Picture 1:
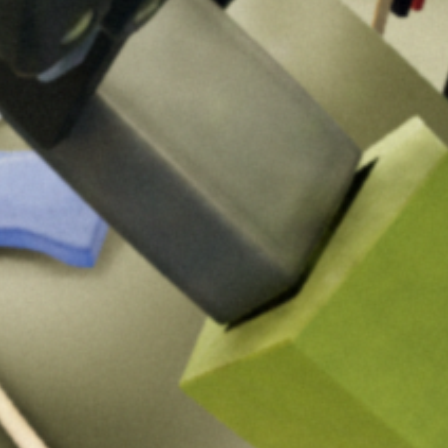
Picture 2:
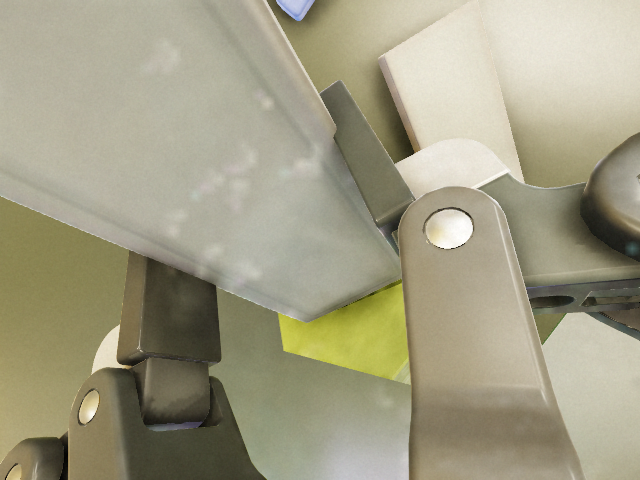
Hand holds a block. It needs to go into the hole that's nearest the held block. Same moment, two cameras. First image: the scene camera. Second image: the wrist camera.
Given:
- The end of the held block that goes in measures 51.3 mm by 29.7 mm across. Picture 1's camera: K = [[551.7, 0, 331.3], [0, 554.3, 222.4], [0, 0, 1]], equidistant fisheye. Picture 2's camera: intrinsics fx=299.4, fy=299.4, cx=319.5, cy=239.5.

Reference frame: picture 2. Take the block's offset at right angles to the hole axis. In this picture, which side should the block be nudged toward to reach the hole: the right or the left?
It should be nudged toward the right.
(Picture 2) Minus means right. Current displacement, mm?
1.9 mm
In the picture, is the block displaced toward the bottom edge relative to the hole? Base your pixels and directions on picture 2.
Yes
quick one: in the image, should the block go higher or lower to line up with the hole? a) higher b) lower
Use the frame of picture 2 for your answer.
a
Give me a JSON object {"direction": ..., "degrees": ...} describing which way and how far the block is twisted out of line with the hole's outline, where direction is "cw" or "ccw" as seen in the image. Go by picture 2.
{"direction": "ccw", "degrees": 3}
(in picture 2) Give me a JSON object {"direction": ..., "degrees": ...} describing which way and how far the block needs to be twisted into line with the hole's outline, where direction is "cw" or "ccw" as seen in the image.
{"direction": "cw", "degrees": 3}
